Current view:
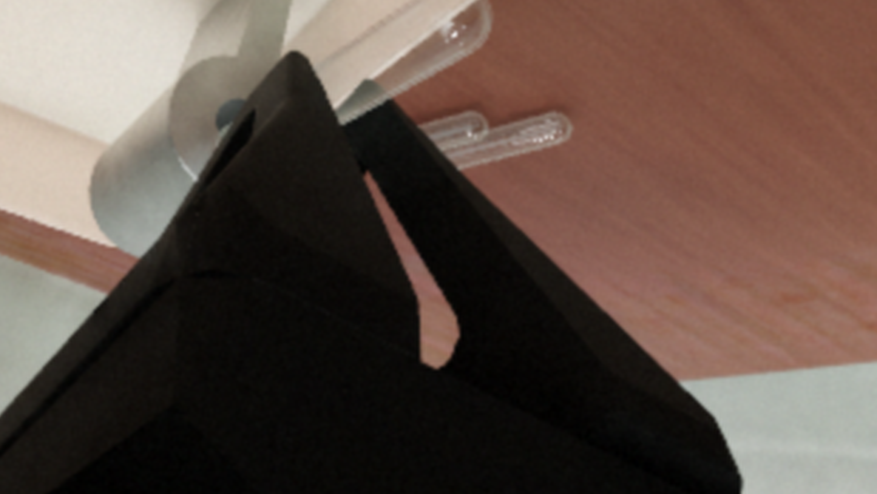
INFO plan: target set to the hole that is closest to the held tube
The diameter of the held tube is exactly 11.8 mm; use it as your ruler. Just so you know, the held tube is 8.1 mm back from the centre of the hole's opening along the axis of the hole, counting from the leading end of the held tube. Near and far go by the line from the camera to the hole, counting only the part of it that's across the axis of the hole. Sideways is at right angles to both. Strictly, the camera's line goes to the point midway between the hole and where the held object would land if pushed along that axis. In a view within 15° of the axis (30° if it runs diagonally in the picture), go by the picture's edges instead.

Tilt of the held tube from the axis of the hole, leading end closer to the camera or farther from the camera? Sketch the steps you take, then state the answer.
If it were straight, the held tube would be seen about 35° from end-on
It's seen about 31° from end-on
Its back end leans 35 - 31 = 4° closer to the camera, so its leading end points farther from the camera
Final answer: Farther

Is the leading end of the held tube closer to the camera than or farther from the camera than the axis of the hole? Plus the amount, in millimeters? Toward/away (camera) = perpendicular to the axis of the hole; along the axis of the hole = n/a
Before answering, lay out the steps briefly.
Leading end at (240, 149), hole at (241, 124)
Gap along the axis ≈ 8.1 mm
Pushed straight in, it lands at (223, 162)
Its miss has a component of 36.7 px closer to the camera
Scale that way ≈ 3.72 px/mm
Offset = 36.7 / 3.72 = 9.9 mm
Final answer: Closer, 9.9 mm

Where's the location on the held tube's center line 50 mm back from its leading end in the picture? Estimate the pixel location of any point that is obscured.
(378, 64)

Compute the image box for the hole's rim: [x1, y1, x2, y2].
[216, 98, 266, 151]

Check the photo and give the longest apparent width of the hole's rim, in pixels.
56 px

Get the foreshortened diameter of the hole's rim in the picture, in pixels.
46 px

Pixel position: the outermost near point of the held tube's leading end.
(220, 164)

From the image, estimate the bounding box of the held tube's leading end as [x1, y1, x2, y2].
[215, 123, 264, 177]

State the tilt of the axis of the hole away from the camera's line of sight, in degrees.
36°

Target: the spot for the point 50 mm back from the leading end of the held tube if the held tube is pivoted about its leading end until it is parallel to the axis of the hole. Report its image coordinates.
(382, 46)

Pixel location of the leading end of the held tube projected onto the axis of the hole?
(258, 111)
